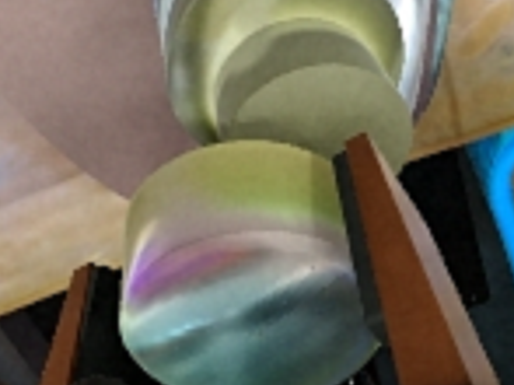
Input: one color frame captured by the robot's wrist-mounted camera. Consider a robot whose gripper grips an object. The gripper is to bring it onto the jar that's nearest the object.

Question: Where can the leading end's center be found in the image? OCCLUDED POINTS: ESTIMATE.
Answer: (248, 233)
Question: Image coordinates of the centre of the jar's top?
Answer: (319, 147)
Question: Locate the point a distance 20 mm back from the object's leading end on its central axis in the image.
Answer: (256, 321)
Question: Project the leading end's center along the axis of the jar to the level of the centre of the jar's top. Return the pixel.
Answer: (242, 207)
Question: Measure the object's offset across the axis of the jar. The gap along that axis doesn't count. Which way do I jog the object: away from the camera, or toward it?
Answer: toward
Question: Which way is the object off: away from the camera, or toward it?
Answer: away
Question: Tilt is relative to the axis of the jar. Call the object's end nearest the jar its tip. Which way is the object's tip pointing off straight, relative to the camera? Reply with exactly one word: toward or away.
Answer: toward
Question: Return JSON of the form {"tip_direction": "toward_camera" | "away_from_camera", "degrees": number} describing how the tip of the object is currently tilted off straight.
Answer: {"tip_direction": "toward_camera", "degrees": 5.9}
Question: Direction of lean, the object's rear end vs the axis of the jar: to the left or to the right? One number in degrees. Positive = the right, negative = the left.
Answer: -5.7
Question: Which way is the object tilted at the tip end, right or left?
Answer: Right
